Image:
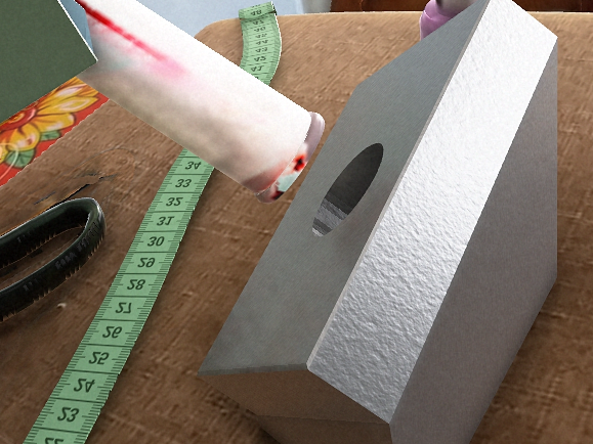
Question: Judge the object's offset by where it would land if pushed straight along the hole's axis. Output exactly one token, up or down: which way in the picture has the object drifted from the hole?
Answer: down
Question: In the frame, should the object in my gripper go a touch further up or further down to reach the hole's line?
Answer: up
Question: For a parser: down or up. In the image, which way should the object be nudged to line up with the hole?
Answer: up
